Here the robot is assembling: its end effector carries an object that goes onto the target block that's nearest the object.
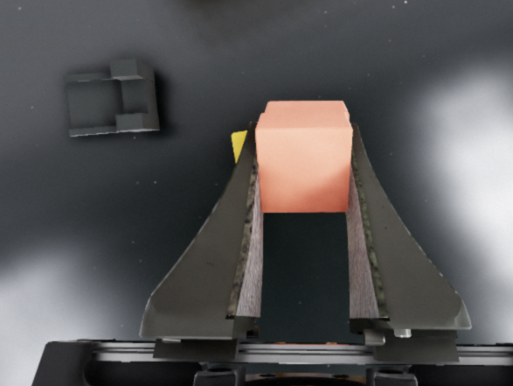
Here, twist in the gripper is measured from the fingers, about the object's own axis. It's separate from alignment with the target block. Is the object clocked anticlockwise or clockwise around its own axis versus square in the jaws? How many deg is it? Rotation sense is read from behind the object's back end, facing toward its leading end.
1° anticlockwise
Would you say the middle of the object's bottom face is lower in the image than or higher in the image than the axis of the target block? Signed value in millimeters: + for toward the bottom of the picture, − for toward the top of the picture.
-11.9
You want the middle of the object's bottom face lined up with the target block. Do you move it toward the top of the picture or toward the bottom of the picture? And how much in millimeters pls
11.9 mm down
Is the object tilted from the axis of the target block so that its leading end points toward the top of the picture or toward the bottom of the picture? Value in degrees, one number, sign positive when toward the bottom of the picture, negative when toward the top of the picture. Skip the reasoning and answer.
-23
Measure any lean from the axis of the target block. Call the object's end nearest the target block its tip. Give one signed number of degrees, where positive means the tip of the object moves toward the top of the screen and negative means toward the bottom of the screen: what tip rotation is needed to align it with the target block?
-23
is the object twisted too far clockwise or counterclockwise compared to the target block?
clockwise
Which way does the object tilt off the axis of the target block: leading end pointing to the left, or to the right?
right
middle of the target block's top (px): (273, 162)
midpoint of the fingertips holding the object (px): (304, 135)
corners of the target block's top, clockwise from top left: (230, 132), (303, 120), (315, 191), (242, 204)
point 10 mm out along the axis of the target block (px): (273, 164)
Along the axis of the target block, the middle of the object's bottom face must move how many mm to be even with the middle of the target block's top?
Unclear when looking along the axis: probably 6 to 22 mm. A side view would help.
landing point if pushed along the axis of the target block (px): (303, 137)
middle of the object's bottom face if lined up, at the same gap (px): (273, 164)
